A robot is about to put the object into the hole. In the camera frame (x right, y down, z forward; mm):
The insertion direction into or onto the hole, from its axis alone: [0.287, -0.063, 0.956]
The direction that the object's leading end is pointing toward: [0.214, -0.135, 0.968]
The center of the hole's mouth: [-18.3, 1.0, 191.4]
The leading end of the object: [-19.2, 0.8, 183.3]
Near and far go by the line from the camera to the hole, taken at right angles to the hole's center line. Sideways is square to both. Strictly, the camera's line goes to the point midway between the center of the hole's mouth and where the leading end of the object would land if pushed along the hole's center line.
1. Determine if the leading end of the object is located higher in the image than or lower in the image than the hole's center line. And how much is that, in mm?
0 mm
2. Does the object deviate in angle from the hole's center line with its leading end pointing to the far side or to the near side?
far side
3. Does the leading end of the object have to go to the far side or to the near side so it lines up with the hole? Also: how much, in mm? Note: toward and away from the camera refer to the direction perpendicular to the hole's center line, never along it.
far side, 2 mm
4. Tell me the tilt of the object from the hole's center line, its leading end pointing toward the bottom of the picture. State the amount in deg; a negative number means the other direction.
-5
